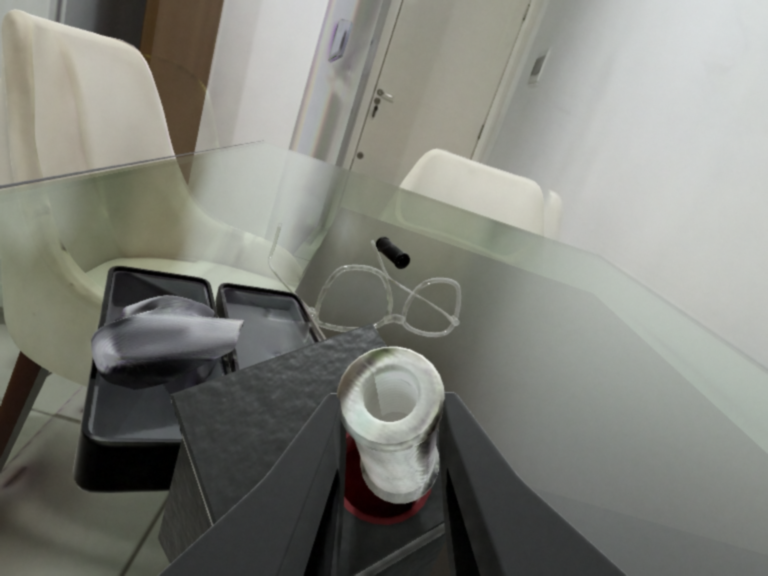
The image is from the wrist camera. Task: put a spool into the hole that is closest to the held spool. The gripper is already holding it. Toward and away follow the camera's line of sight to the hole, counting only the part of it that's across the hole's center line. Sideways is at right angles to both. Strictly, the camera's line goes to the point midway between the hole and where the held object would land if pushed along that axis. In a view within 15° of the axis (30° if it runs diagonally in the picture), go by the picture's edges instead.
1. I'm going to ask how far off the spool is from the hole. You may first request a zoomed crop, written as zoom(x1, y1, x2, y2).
zoom(240, 296, 520, 576)
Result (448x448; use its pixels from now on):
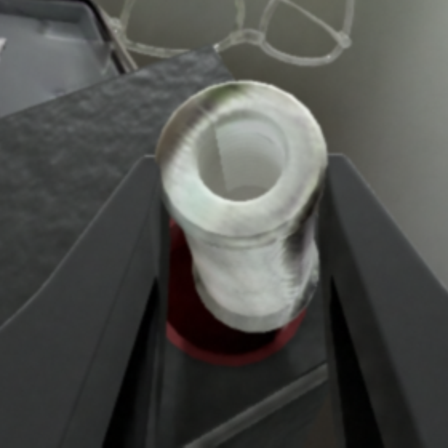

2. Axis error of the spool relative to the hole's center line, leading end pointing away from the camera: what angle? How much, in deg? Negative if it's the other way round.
12

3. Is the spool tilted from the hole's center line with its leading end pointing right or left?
right

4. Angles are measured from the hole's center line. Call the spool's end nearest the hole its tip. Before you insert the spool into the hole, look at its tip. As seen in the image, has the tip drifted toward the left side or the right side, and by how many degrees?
The right side, 10 degrees
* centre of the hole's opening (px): x=227, y=275
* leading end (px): x=256, y=267
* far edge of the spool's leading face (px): x=282, y=211
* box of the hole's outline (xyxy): [152, 204, 300, 355]
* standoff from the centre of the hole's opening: 9.2 mm
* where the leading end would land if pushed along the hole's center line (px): x=245, y=285
